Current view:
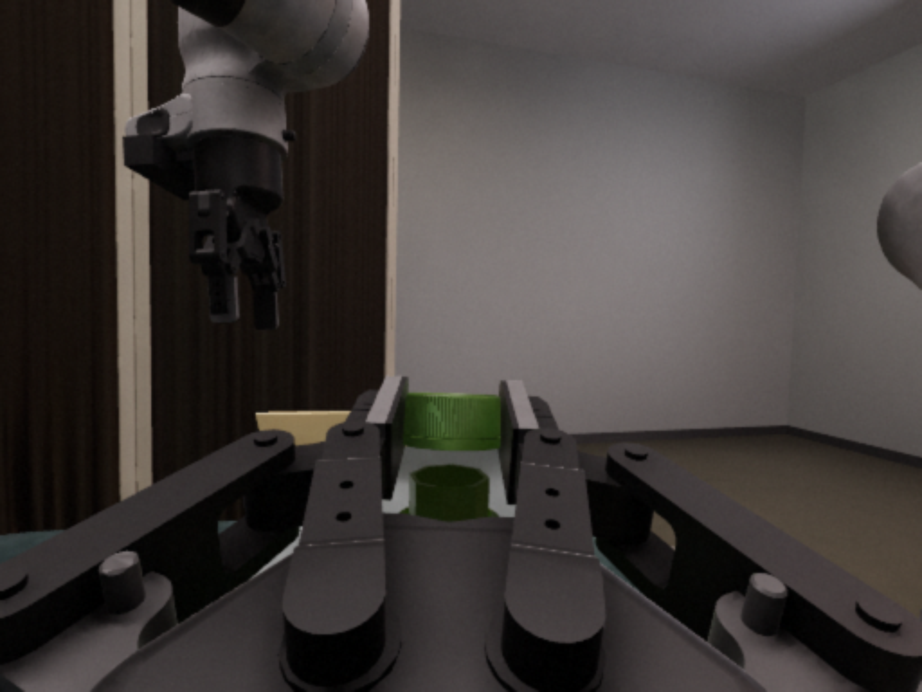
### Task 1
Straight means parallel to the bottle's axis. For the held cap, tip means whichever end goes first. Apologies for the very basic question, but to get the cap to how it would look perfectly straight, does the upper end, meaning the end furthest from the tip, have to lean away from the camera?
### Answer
No
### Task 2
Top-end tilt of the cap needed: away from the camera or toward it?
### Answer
The top end needs tilting 8° toward the camera.
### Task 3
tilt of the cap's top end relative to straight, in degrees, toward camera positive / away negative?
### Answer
-8°
